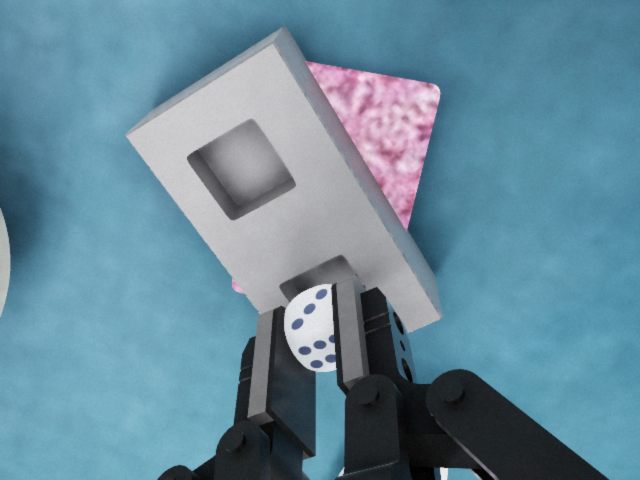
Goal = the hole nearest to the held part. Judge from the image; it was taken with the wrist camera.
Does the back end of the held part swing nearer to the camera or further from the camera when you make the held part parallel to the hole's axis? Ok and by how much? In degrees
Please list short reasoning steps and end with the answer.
Leading end at (323, 305)
10 mm back along its center line: (325, 330)
If it were straight, that would be at (321, 325)
The difference has a component of 5.2 px further from the camera
At about 2.91 px/mm, that's 5.2 / 2.91 = 1.8 mm
Its back end leans asin(1.8 / 10) = 10° that way, so its leading end points nearer to the camera
Answer: nearer, 10°

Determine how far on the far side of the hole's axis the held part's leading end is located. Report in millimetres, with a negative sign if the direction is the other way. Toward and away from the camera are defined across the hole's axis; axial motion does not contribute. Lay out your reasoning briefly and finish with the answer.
Leading end at (323, 305), hole at (328, 297)
Gap along the axis ≈ 8.7 mm
Pushed straight in, it lands at (325, 290)
Its miss has a component of 7.3 px nearer to the camera
Scale that way ≈ 2.74 px/mm
Offset = 7.3 / 2.74 = 2.7 mm
Answer: -2.7

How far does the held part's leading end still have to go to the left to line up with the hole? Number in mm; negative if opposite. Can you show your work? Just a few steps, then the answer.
Leading end at (323, 305), hole at (328, 297)
Gap along the axis ≈ 8.7 mm
Pushed straight in, it lands at (325, 290)
Its miss has a component of 4.6 px to the left
Scale that way ≈ 3.24 px/mm
Offset = 4.6 / 3.24 = 1.4 mm
Answer: -1.4

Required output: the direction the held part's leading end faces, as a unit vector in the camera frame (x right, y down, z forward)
[-0.04, -0.62, 0.79]

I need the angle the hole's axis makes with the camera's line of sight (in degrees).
33°
